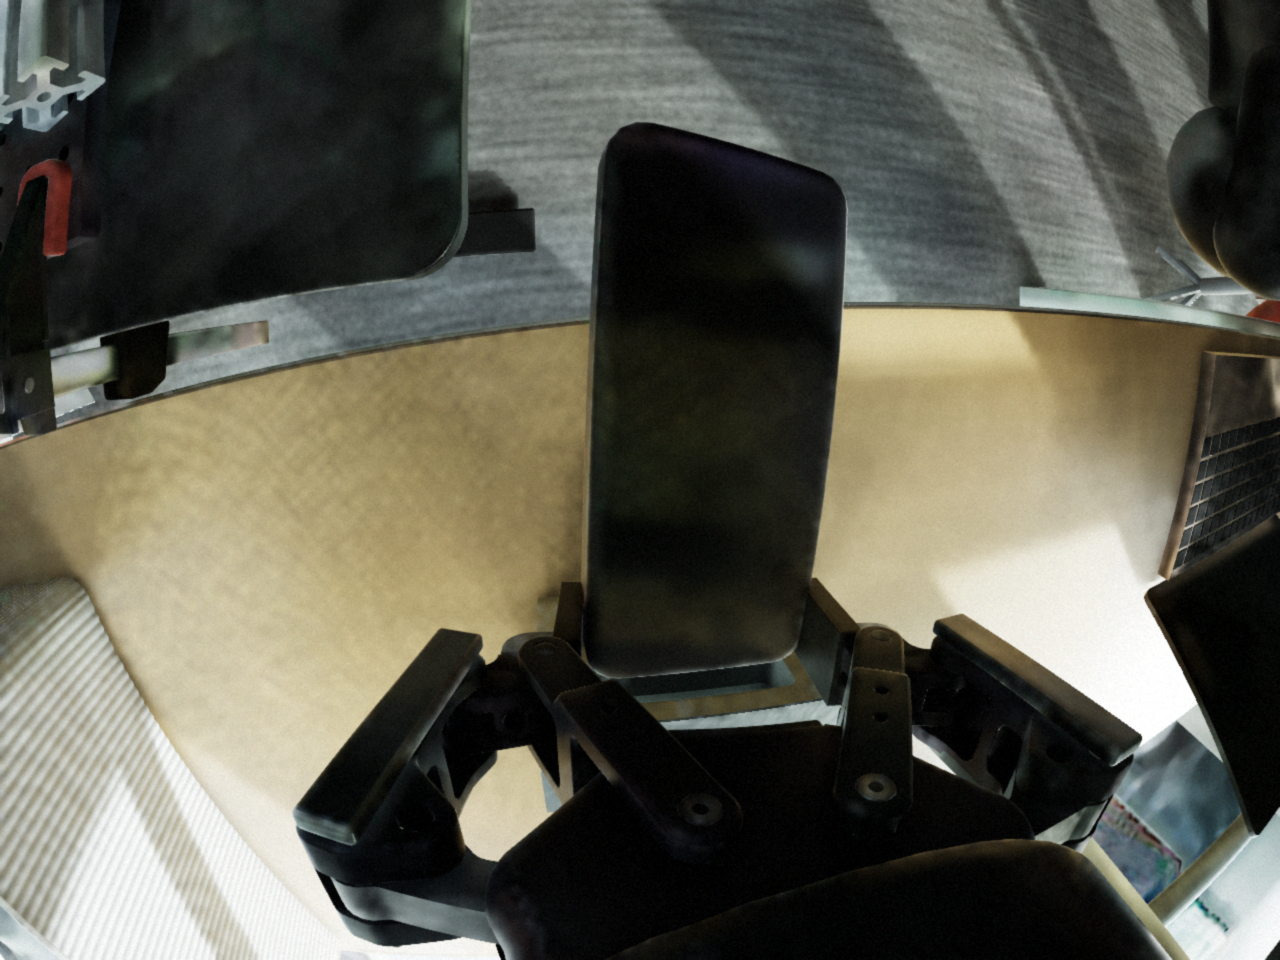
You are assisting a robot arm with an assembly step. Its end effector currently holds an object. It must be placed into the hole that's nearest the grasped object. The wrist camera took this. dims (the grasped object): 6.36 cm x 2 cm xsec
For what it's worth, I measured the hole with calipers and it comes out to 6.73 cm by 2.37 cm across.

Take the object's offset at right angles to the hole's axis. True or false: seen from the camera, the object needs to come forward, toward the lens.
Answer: False
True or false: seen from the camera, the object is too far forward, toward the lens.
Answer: True
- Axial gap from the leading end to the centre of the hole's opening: 1.77 cm
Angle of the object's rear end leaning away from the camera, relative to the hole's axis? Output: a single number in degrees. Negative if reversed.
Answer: 0.4
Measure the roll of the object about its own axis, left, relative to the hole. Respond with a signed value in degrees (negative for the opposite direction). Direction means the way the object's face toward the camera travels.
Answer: -1.2
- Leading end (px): [688, 655]
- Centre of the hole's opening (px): [692, 674]
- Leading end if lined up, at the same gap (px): [695, 631]
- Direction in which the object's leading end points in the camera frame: [-0.04, 0.94, 0.33]
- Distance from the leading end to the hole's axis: 1.31 cm
